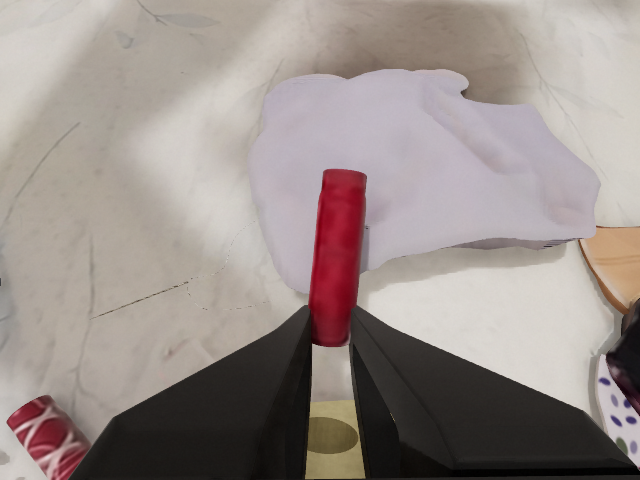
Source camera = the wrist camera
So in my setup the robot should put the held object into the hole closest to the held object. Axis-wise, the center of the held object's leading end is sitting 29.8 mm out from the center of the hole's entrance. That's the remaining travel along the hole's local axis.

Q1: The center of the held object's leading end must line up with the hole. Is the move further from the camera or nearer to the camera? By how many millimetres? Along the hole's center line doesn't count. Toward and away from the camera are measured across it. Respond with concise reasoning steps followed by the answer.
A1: Leading end at [328, 340], hole at [324, 433]
Gap along the axis ≈ 29.8 mm
Pushed straight in, it lands at [319, 429]
Its miss has a component of 3.3 px further from the camera
Scale that way ≈ 1.79 px/mm
Offset = 3.3 / 1.79 = 1.8 mm
Answer: nearer, 1.8 mm

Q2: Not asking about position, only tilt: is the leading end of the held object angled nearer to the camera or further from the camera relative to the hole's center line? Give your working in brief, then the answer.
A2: If it were straight, the held object would be seen about 74° from end-on
It's seen about 71° from end-on
Its tail end leans 74 - 71 = 3° nearer to the camera, so its leading end points further from the camera
Answer: further

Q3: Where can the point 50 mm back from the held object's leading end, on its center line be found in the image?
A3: [343, 194]

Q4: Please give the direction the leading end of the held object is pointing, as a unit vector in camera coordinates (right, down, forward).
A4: [-0.10, 1.00, 0.02]

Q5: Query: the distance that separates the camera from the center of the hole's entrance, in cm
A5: 11.8 cm

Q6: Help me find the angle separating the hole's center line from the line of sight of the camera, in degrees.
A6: 60 degrees
